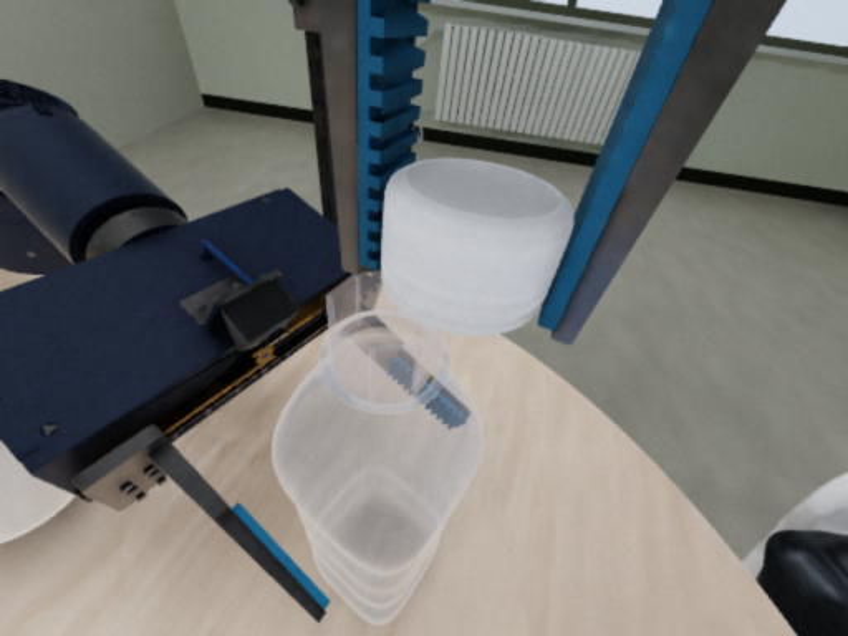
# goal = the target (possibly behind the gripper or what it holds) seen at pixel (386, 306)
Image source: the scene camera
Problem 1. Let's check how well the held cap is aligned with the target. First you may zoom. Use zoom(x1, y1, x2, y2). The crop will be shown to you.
zoom(320, 90, 710, 480)
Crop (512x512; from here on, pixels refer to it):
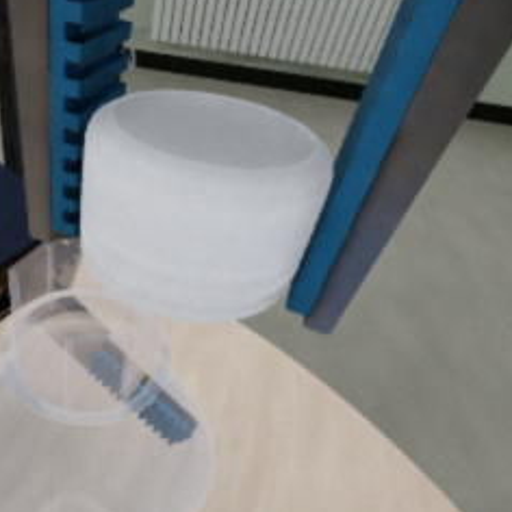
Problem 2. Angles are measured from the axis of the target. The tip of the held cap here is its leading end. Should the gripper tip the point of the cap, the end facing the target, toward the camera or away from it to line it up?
Away from it
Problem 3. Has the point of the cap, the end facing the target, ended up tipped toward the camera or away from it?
Toward the camera
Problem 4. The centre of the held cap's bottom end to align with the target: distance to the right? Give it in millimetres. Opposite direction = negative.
-15
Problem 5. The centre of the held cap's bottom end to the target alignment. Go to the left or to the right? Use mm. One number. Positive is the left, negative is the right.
15
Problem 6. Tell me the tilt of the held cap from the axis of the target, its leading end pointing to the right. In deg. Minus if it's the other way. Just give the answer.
0
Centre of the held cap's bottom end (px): (183, 261)
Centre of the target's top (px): (87, 283)
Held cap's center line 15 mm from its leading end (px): (202, 173)
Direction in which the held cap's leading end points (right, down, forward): [-0.12, 0.77, 0.63]
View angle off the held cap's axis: 56°
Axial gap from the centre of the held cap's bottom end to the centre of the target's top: 8 mm
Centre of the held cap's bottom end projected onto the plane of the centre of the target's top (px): (175, 295)
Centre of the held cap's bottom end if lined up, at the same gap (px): (89, 248)
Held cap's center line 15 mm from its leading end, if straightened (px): (202, 177)
